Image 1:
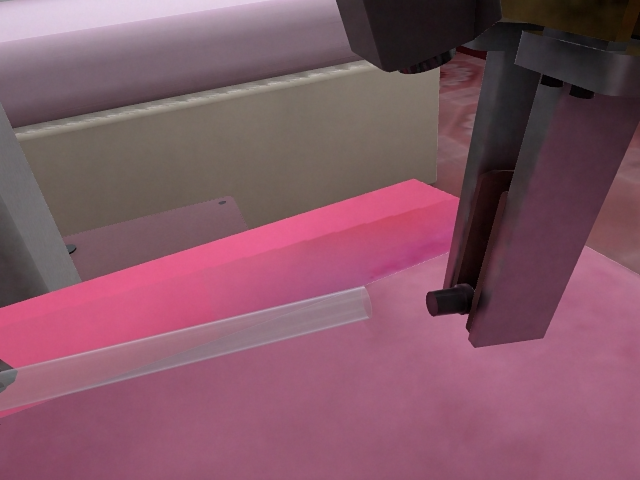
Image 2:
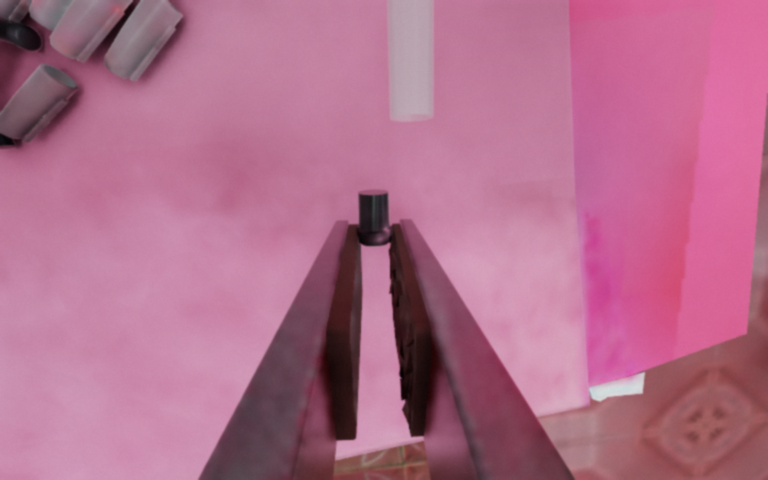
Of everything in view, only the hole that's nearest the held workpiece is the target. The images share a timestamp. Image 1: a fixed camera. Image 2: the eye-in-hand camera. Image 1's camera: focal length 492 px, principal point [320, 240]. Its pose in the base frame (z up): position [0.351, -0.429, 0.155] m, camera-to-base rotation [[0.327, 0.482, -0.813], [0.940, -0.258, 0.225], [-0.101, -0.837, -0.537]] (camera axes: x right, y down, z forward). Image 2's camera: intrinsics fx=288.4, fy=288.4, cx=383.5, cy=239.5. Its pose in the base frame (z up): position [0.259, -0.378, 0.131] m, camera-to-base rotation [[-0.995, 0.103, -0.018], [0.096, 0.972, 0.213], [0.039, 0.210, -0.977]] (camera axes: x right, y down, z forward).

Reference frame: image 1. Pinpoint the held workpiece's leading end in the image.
[431, 304]
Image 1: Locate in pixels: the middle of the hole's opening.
[366, 302]
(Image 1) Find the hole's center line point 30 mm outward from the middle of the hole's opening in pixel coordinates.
[461, 278]
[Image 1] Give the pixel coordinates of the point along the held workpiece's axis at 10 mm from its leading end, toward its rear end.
[464, 299]
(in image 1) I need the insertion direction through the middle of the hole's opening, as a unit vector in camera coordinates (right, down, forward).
[-0.96, 0.21, -0.19]
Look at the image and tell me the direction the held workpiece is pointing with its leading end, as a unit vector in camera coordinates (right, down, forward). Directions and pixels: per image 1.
[-0.97, 0.11, -0.24]
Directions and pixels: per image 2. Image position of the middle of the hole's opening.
[411, 117]
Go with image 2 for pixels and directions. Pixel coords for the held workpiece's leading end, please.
[373, 192]
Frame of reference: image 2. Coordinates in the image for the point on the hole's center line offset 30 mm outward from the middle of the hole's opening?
[413, 248]
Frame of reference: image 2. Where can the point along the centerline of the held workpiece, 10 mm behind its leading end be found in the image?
[374, 233]
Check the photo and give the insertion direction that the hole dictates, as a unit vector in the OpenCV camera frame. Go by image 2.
[-0.04, -0.97, -0.24]
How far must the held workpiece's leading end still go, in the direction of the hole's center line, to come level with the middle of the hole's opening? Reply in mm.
15.8 mm
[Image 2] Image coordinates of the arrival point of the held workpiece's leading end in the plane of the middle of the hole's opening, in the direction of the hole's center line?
[369, 117]
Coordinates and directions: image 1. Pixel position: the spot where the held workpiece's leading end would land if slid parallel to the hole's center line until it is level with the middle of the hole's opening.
[377, 317]
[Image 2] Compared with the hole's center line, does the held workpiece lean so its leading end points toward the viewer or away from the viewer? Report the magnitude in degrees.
6° toward
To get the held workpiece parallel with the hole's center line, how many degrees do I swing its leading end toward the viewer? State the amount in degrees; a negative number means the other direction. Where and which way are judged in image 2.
-6
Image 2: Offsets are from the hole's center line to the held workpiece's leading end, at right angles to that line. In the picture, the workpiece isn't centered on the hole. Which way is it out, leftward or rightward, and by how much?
Leftward, 9.0 mm
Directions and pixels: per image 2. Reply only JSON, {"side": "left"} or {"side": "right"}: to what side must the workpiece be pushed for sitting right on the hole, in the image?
{"side": "right"}
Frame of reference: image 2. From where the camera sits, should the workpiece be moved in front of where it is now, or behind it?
behind
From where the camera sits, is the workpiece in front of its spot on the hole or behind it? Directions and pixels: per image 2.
in front
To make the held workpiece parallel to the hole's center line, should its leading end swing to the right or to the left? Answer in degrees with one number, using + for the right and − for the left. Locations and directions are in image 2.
-1
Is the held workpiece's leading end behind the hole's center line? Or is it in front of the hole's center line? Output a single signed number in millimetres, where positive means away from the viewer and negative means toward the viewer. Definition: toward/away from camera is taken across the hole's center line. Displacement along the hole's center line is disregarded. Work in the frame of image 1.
-8.0
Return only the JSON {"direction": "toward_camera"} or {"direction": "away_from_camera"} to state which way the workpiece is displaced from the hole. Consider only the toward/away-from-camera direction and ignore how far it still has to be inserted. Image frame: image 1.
{"direction": "toward_camera"}
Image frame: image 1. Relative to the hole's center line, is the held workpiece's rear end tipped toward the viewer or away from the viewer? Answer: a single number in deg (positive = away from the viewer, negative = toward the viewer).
4
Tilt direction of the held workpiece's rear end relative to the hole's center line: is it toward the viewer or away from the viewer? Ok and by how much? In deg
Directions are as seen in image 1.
4° away
